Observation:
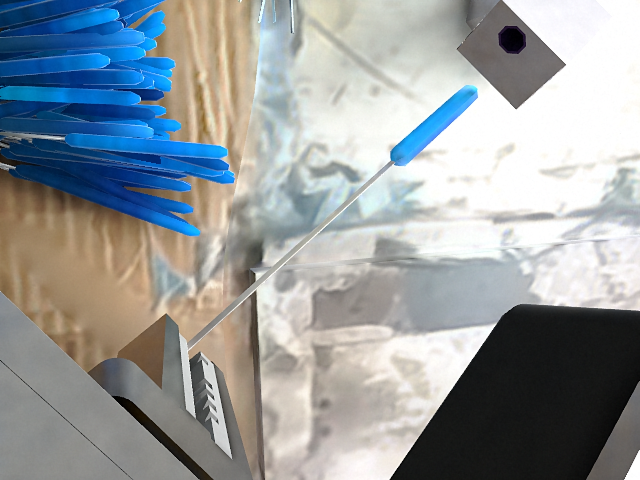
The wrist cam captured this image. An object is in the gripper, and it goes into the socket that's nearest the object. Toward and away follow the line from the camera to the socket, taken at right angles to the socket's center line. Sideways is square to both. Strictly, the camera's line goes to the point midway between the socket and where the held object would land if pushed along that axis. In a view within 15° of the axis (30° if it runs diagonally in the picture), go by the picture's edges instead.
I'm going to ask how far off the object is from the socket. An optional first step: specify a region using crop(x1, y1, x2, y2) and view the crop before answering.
crop(410, 20, 580, 190)
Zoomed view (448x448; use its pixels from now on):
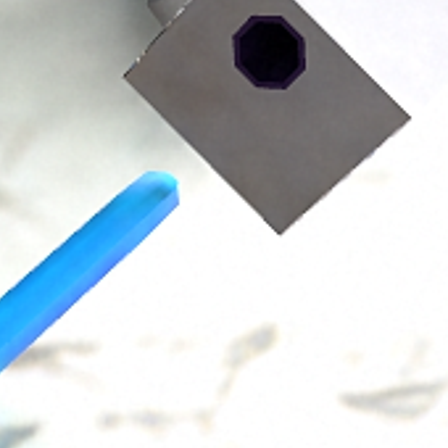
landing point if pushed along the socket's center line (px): (285, 74)
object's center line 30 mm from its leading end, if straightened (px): (34, 309)
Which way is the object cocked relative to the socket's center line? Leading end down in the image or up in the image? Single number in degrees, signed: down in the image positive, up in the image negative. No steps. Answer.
+1
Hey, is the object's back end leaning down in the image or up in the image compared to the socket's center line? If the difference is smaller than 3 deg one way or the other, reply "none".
none
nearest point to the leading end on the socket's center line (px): (149, 160)
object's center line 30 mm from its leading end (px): (32, 306)
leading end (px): (167, 184)
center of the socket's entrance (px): (268, 52)
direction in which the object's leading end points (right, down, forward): [0.61, -0.56, 0.56]
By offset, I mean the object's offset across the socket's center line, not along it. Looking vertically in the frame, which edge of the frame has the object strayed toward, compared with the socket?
The bottom edge
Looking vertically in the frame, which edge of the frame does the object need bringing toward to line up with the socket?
The top edge
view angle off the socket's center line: 33 deg
